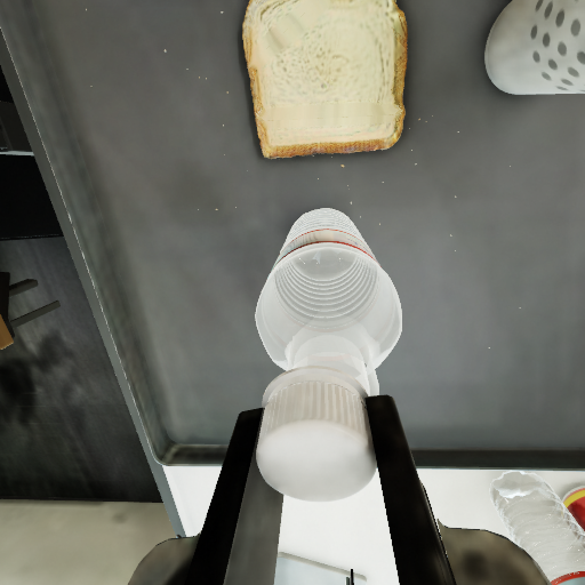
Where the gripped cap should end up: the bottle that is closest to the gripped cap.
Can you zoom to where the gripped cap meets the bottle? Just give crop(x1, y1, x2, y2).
crop(200, 320, 380, 500)
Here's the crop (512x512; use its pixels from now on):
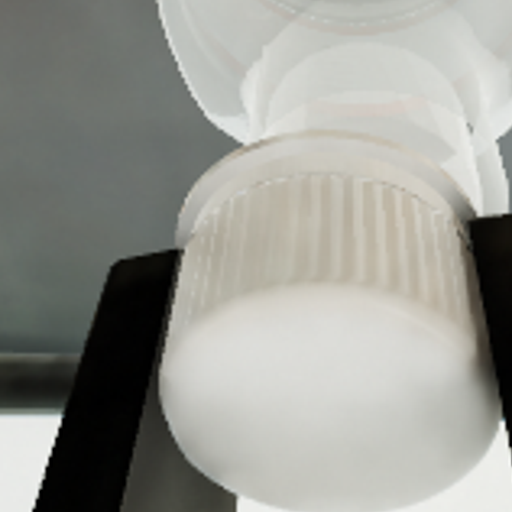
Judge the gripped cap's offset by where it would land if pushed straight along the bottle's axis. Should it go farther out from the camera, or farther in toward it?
Farther out from the camera, 2 mm.
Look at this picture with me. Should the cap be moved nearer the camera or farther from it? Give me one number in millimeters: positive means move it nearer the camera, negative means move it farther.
-2 mm
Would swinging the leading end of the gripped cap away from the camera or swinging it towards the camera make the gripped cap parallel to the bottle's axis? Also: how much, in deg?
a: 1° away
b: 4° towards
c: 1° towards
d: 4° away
d
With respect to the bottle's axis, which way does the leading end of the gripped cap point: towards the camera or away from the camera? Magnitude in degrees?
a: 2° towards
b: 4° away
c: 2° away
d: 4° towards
d
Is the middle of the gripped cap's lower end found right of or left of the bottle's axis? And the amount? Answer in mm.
Left, 4 mm
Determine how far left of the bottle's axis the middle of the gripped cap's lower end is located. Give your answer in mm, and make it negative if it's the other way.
4
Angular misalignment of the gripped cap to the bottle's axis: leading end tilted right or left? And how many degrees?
Left, 1°
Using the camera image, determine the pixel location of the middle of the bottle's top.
(367, 210)
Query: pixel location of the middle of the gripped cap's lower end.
(328, 246)
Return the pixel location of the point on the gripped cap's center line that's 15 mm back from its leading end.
(327, 403)
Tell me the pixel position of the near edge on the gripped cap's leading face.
(327, 125)
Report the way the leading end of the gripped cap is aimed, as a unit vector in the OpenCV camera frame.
[0.07, -0.44, 0.90]
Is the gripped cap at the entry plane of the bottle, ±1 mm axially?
No
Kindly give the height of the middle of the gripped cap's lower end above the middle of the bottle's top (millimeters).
7 mm
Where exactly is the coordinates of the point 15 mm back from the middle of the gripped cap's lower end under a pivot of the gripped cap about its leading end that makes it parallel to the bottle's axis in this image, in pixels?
(323, 393)
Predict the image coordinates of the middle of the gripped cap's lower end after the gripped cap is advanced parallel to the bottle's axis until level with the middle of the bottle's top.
(330, 192)
